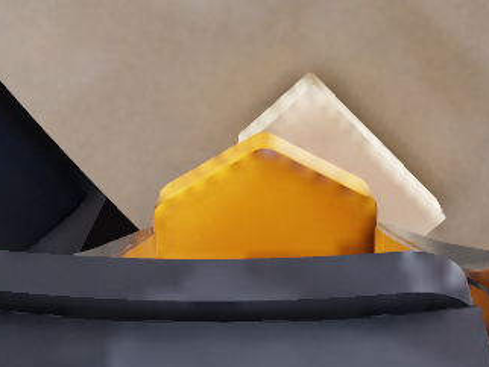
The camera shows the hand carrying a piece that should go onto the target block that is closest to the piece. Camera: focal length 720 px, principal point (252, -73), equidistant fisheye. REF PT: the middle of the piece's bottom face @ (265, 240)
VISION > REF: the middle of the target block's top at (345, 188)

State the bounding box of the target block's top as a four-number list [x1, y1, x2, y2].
[234, 81, 448, 281]
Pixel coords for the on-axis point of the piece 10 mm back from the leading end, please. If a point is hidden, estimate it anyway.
(266, 257)
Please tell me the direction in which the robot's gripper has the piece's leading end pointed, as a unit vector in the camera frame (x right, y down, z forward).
[0.00, 0.06, 1.00]
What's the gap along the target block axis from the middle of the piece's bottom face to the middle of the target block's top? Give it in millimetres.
34.4 mm
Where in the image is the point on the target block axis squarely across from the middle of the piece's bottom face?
(361, 243)
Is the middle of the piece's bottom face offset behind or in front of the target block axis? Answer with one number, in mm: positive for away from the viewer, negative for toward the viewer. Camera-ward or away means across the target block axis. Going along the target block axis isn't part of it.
-5.1
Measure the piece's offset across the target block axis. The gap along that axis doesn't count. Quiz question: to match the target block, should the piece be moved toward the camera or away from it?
Away from it
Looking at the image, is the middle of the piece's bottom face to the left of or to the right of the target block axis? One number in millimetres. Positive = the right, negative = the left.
-22.0
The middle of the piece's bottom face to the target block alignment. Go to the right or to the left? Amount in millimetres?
22.0 mm right
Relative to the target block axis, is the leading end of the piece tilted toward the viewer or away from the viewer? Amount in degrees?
5 degrees away
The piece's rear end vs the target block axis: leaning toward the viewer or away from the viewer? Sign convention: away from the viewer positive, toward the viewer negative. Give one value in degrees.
-5
